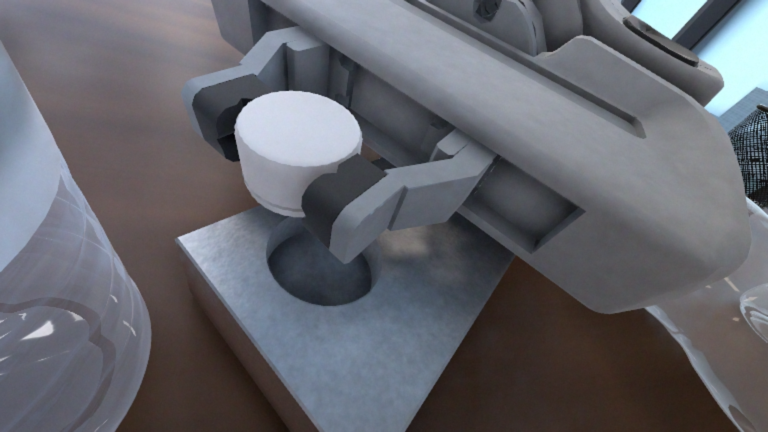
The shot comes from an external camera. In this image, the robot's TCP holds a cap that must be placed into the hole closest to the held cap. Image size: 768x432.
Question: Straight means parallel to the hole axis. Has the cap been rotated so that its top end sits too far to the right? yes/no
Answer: no
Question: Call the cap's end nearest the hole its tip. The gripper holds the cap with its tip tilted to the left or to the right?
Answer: The tip is tilted to the right.
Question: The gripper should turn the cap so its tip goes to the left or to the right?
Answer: So the tip goes to the left.
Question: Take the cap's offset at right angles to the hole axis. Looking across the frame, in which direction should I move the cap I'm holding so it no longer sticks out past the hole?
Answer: To the right.
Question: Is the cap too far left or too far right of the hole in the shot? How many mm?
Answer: Left, 12 mm
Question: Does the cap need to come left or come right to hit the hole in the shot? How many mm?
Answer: Right, 12 mm
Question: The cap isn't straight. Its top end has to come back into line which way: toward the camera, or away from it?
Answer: away
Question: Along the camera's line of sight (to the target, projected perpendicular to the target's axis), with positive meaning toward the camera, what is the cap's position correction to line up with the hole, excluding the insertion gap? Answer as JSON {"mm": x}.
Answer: {"mm": 19}
